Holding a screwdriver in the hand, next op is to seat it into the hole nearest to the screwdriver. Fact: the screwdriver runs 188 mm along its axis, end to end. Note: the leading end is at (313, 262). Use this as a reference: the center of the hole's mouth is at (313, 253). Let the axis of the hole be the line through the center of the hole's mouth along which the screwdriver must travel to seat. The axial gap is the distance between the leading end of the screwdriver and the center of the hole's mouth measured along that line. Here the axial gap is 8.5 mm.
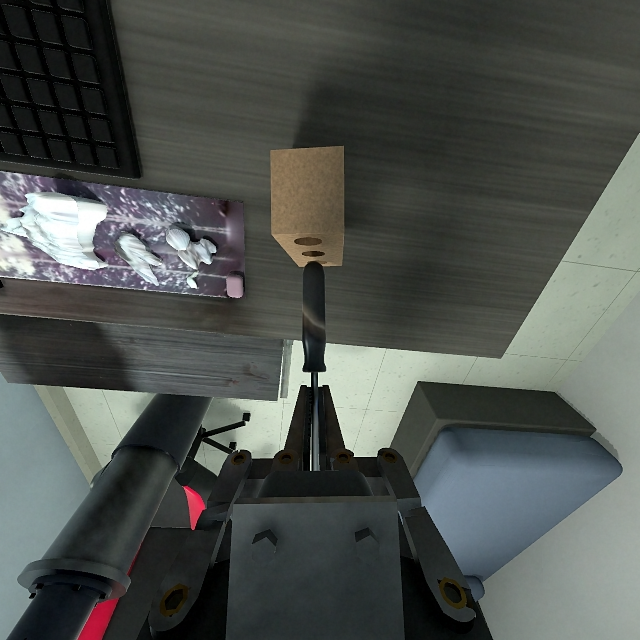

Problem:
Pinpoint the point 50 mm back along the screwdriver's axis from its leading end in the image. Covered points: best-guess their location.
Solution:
(314, 321)
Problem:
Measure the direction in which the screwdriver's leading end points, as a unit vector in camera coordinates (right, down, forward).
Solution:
[-0.01, -0.97, 0.24]
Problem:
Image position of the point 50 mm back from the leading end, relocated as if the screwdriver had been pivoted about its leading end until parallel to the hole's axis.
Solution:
(314, 323)
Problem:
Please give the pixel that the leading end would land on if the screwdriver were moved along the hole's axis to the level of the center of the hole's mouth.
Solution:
(313, 252)
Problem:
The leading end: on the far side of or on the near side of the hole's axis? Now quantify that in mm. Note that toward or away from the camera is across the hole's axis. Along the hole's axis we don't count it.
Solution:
Unclear from this view: probably between 12.0 mm to the near side and 3.0 mm to the far side. A closer look or another angle would help.
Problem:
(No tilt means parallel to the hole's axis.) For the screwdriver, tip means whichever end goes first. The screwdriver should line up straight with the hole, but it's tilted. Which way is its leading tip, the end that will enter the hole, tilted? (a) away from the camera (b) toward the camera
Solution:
a
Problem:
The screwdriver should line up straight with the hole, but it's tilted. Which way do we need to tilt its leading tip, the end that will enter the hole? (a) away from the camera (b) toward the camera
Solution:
b
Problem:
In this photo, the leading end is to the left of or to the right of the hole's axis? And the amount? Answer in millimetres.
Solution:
Right, 0.1 mm
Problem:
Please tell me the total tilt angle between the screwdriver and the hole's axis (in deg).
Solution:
15 degrees
